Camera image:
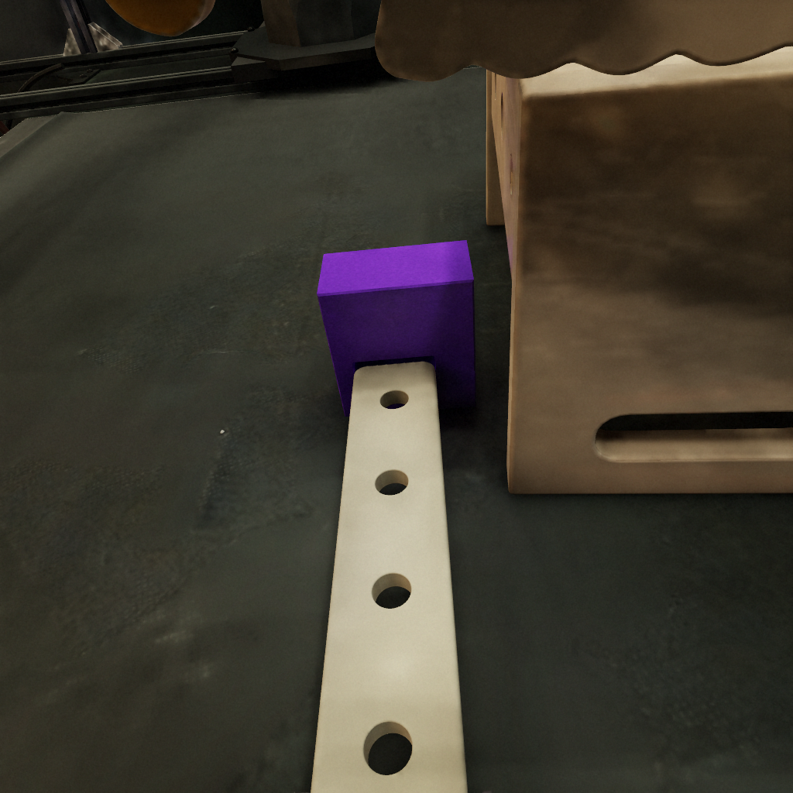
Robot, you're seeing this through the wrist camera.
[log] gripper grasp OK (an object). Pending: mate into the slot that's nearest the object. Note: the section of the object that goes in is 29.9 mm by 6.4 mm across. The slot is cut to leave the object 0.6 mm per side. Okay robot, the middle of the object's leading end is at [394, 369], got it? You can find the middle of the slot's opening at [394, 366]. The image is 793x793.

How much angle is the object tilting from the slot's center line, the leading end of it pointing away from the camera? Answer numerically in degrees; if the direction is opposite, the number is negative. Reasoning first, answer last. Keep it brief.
If it were straight, the object would be seen about 40° from end-on
It's seen about 37° from end-on
Its rear end leans 40 - 37 = 3° toward the camera, so its leading end points away from the camera
=> 3
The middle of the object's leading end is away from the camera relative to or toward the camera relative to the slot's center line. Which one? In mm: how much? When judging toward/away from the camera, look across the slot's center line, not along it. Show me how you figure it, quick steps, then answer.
Leading end at [394, 369], slot at [394, 366]
Gap along the axis ≈ 1.0 mm
Pushed straight in, it lands at [394, 367]
Its miss has a component of 0.5 px away from the camera
Scale that way ≈ 2.06 px/mm
Offset = 0.5 / 2.06 = 0.2 mm
=> Away, 0.2 mm
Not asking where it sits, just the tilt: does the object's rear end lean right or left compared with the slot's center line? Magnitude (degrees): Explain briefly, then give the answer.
Leading end at [394, 369]
50 mm back along its center line: [392, 466]
If it were straight, that would be at [394, 472]
The difference has a component of 1.5 px left
At about 3.23 px/mm, that's 1.5 / 3.23 = 0.5 mm
Its rear end leans asin(0.5 / 50) = 1° that way, so its leading end points right
=> Left, 1°
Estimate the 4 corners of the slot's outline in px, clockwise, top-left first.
[351, 362], [435, 355], [436, 371], [354, 377]
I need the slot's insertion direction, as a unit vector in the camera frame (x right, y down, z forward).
[0.00, -0.68, 0.74]
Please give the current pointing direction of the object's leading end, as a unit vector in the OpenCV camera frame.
[0.01, -0.64, 0.77]
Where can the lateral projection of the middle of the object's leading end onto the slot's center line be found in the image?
[394, 368]
